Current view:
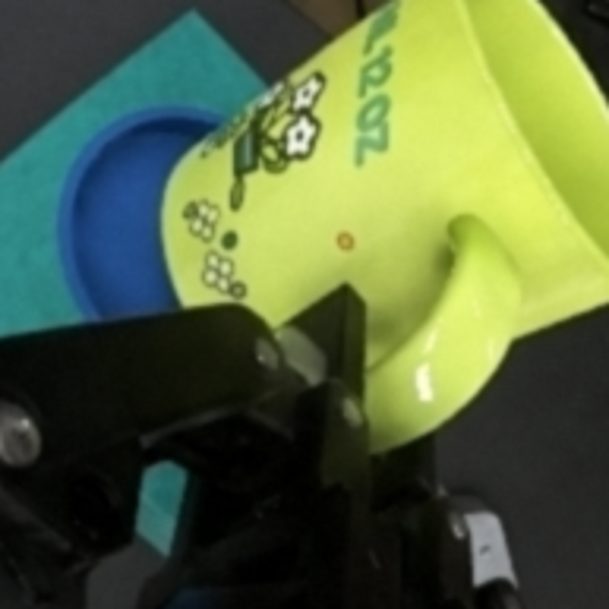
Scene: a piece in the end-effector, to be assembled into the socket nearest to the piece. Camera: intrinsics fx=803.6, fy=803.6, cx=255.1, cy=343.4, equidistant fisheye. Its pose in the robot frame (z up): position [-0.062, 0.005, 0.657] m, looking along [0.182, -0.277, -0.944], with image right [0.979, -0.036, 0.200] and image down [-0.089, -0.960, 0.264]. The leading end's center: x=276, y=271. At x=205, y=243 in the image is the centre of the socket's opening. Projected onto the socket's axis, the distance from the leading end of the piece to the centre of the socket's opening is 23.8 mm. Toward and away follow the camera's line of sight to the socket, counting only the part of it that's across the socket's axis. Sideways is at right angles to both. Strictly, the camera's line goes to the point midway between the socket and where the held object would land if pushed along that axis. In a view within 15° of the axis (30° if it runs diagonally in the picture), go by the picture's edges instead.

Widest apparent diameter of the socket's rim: 278 px
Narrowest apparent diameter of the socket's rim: 233 px
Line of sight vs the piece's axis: 52.4°
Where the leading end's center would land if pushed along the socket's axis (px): x=235, y=293
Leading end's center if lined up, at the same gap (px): x=243, y=217

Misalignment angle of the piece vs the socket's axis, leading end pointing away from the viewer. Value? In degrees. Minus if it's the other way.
-15.2

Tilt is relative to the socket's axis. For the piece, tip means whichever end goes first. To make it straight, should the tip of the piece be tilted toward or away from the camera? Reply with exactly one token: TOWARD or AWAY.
AWAY

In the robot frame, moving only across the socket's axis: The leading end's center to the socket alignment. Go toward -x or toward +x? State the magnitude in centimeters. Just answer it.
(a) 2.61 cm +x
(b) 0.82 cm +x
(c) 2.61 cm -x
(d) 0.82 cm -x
d

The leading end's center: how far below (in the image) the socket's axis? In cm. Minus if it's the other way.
1.80

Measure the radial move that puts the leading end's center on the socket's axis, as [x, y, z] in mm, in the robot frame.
[-8.2, 15.5, -4.1]

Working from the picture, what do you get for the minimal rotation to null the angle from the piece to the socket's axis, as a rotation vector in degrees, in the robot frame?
[7, -13, 4]
